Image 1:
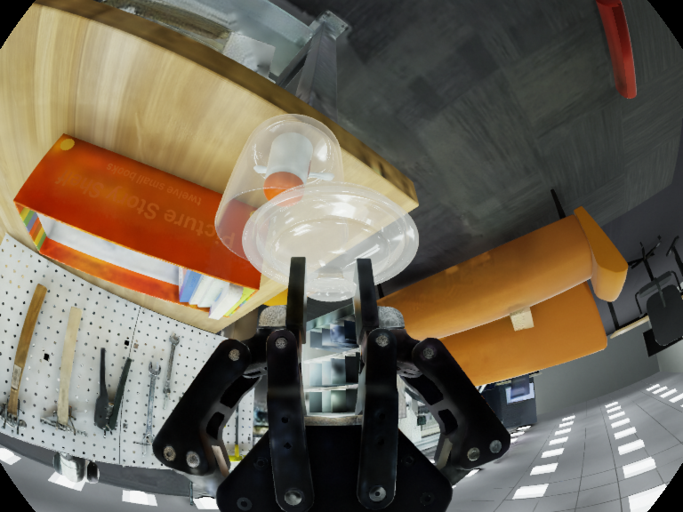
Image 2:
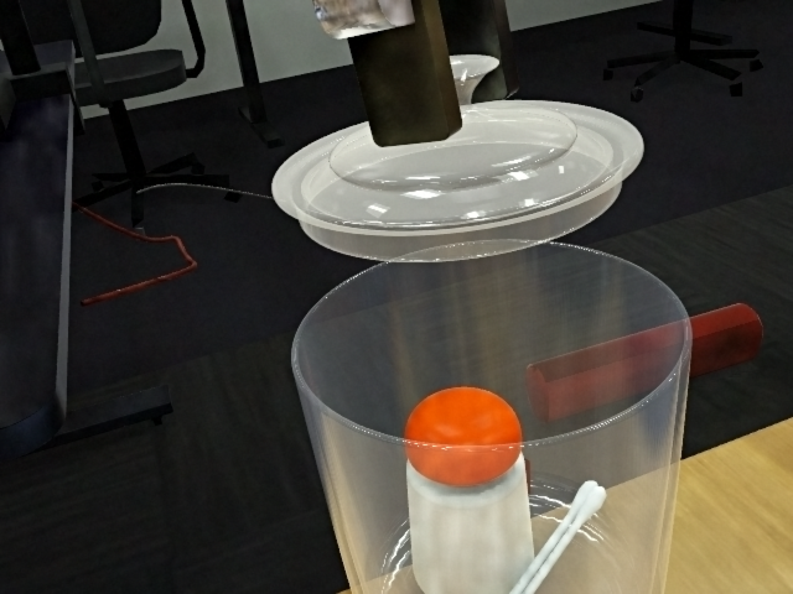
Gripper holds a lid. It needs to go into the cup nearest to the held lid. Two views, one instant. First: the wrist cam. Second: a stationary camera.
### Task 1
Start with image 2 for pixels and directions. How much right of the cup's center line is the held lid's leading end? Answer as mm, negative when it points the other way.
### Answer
-4.0

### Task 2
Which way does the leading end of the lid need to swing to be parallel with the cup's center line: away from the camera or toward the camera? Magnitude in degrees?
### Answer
Away, 1°

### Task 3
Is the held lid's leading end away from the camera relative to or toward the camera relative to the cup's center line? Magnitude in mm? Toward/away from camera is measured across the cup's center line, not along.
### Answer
Away, 39.1 mm

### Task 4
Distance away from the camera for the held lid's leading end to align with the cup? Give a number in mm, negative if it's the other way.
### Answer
-39.1
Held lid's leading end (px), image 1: [330, 237]
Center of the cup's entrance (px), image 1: [280, 235]
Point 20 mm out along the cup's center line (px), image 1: [277, 262]
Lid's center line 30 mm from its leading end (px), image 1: [330, 286]
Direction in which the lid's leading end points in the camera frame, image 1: [-0.02, -0.84, 0.55]
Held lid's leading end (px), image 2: [456, 193]
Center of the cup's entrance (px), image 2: [484, 322]
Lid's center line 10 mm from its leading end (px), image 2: [452, 156]
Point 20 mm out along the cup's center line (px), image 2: [478, 243]
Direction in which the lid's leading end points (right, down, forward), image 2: [0.14, 0.88, 0.46]
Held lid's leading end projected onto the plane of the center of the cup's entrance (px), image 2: [461, 250]
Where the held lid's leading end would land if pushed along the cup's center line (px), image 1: [330, 214]

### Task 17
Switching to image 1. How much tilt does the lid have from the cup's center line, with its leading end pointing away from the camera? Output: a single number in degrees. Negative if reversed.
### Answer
+1

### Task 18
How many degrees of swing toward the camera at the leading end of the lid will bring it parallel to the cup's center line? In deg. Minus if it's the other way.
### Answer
+1
